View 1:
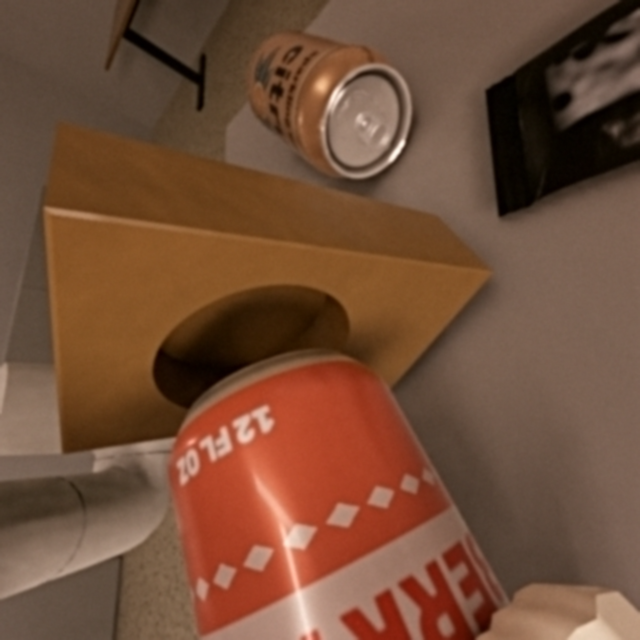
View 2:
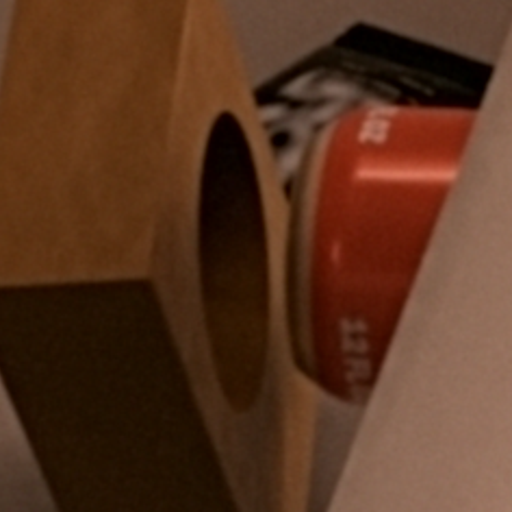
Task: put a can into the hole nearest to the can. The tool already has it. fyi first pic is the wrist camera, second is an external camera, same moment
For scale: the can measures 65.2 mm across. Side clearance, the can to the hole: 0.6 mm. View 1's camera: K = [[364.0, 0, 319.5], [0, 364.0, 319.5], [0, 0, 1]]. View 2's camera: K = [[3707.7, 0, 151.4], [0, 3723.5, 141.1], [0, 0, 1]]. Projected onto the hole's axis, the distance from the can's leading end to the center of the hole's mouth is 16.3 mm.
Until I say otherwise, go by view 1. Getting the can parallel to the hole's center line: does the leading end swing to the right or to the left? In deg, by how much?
Right, 2°

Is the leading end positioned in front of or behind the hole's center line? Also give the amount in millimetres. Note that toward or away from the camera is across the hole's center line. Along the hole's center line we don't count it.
In front, 1.2 mm

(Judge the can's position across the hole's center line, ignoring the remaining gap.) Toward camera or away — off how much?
1.2 mm toward the camera.

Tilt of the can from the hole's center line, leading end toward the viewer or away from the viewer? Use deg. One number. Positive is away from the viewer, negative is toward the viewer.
-6
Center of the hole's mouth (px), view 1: [260, 358]
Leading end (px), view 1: [272, 397]
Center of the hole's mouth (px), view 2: [235, 262]
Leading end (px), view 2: [307, 252]
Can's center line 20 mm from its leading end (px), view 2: [398, 258]
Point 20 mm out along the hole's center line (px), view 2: [324, 257]
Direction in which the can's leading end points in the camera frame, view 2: [-0.97, -0.05, 0.24]
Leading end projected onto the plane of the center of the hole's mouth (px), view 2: [235, 257]
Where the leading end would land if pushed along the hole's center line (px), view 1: [258, 356]

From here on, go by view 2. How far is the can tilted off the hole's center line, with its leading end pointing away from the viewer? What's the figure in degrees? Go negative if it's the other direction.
-1

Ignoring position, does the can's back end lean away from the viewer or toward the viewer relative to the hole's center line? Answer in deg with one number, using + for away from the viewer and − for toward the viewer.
1
